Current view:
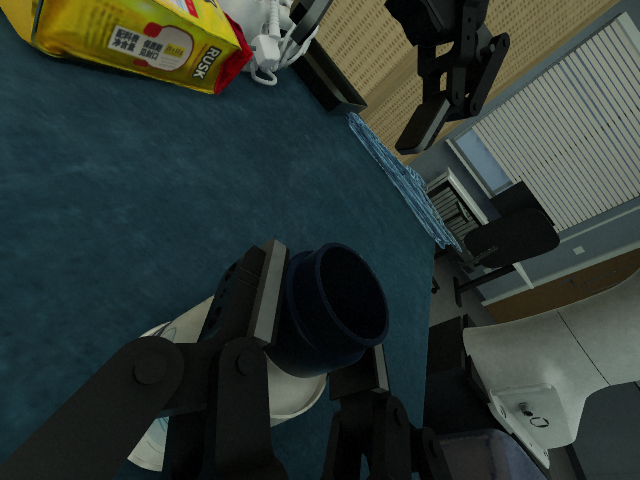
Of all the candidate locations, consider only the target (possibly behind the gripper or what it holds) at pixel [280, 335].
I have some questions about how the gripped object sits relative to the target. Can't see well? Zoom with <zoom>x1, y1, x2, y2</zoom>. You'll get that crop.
<zoom>140, 130, 460, 450</zoom>
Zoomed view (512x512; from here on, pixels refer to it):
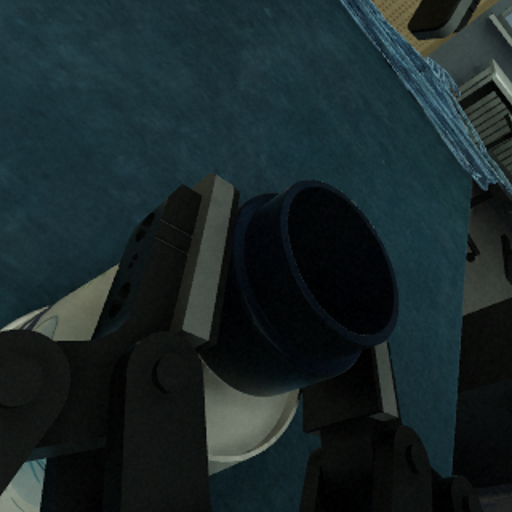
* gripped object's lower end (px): (249, 305)
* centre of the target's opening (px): (225, 329)
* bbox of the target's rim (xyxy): [122, 231, 302, 456]
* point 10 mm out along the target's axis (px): (252, 315)
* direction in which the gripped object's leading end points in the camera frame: [-0.68, 0.49, 0.54]
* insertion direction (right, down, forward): [-0.68, 0.51, 0.53]
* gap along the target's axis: 5.1 mm
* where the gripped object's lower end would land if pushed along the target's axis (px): (236, 312)

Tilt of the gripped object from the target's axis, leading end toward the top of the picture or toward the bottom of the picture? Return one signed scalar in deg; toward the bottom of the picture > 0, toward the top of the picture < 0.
-1

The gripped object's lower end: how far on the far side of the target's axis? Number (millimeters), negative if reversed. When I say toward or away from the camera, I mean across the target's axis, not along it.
5.4
